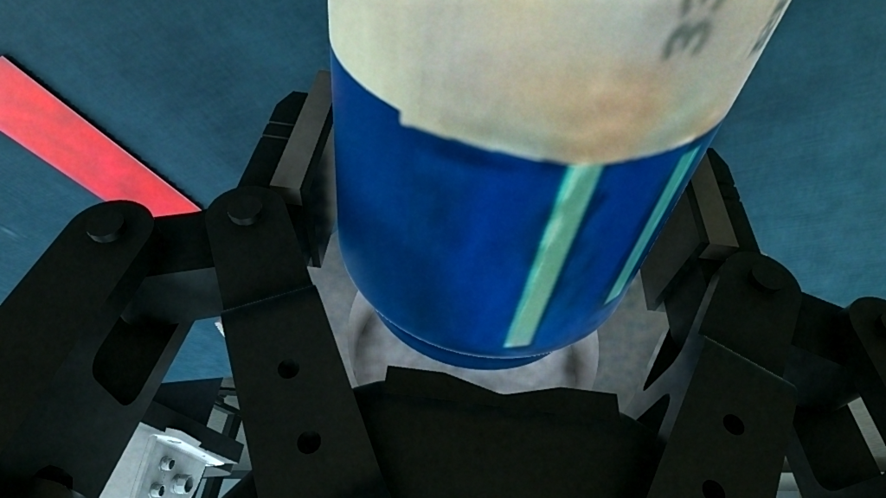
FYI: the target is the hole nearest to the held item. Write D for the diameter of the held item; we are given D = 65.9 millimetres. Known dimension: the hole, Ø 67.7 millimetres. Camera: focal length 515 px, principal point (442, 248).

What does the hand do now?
Tilt the held item's back end 11 degrees toward the camera, pivoting on its leading end. Move the held item 2.7 mm right and 5.7 mm toward the camera. Then push it straight in.
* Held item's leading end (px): (474, 275)
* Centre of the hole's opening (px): (473, 328)
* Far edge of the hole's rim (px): (494, 230)
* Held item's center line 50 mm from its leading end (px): (517, 93)
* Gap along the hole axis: 17.3 mm
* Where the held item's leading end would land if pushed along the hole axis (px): (468, 307)
